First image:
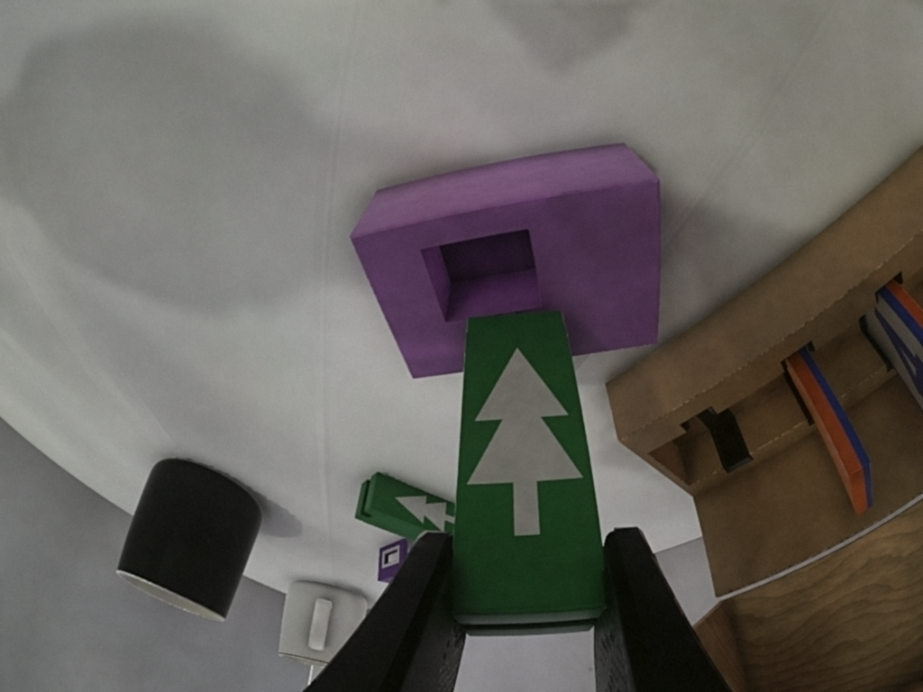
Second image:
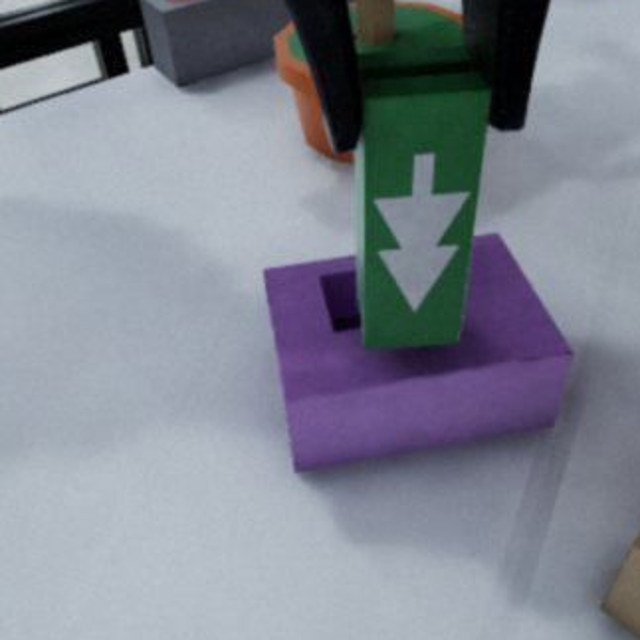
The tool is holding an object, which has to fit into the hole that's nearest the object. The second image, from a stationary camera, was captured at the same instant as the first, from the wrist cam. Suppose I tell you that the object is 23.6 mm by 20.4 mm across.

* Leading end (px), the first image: [516, 342]
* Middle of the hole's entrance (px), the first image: [483, 278]
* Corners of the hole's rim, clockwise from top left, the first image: [419, 249], [528, 228], [542, 307], [445, 322]
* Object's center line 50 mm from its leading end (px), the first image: [526, 522]
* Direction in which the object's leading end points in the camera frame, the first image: [0.05, -0.67, 0.74]
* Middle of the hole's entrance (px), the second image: [371, 295]
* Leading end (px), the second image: [405, 319]
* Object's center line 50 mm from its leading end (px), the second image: [413, 156]
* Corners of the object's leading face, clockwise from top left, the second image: [356, 295], [442, 288], [459, 345], [364, 352]
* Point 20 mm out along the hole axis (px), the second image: [370, 241]
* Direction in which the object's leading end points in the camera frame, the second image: [0.06, 0.77, 0.63]
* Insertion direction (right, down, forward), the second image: [0.07, 0.78, 0.63]
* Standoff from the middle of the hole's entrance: 0.0065 m
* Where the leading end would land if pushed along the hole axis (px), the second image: [404, 335]
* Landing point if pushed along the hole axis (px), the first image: [515, 327]

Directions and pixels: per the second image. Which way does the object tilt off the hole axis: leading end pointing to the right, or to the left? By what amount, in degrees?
Left, 1°

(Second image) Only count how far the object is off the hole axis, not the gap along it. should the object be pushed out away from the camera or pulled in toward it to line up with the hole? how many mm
pushed out away from the camera, 15.1 mm

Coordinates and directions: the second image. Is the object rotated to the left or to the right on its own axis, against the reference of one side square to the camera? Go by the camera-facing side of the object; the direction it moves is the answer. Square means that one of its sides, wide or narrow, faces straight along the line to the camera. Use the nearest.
Right

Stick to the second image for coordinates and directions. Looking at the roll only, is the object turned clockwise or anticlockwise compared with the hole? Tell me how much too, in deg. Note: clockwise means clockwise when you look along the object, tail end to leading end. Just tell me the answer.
Clockwise, 6°

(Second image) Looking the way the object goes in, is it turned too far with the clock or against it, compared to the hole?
With it

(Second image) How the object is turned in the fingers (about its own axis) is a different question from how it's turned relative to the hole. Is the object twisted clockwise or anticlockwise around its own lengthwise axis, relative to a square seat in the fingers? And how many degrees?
Clockwise, 1°
